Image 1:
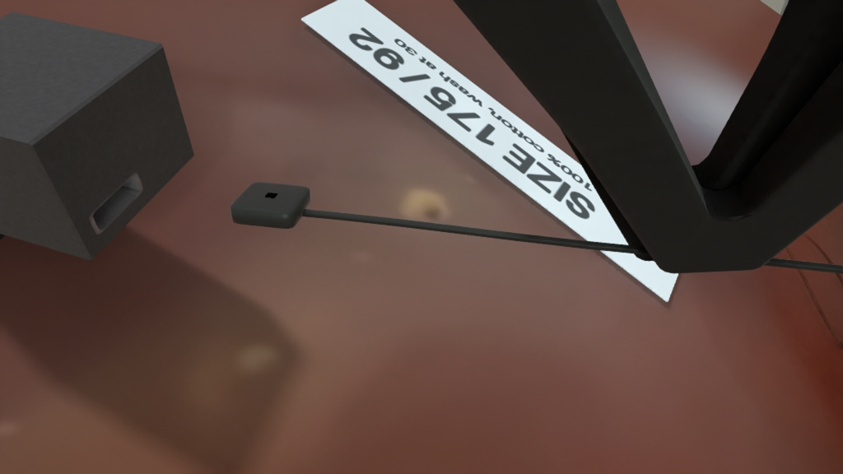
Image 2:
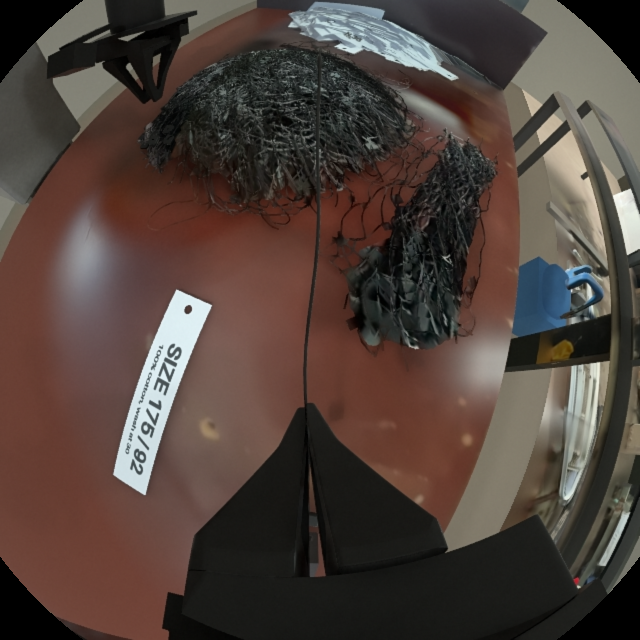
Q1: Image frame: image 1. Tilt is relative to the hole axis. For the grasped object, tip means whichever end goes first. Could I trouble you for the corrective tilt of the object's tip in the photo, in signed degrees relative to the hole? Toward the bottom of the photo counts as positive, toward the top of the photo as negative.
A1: -8°
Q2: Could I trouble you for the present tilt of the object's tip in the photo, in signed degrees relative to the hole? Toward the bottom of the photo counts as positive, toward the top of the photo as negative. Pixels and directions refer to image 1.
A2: +8°
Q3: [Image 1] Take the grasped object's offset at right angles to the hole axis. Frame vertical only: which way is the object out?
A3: Toward the top
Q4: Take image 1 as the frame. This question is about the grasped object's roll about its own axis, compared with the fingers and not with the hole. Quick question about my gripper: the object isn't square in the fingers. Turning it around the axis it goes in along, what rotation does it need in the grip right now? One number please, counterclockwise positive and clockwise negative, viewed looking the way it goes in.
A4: 18°
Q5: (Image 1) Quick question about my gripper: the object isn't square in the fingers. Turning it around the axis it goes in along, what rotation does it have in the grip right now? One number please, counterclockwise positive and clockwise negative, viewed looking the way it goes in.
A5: -18°
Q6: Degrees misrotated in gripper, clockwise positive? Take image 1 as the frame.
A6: +18°
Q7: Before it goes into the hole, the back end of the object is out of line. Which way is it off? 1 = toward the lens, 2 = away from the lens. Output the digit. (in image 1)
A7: 2
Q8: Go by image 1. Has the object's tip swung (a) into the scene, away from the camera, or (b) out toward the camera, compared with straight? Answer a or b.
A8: b
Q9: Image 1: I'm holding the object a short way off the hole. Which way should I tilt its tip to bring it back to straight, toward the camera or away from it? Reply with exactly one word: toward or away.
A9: away
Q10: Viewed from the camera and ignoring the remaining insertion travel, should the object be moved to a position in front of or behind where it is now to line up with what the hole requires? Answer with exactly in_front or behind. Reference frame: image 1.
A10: behind
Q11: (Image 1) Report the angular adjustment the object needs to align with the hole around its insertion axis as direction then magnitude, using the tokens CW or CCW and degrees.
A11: CCW 15
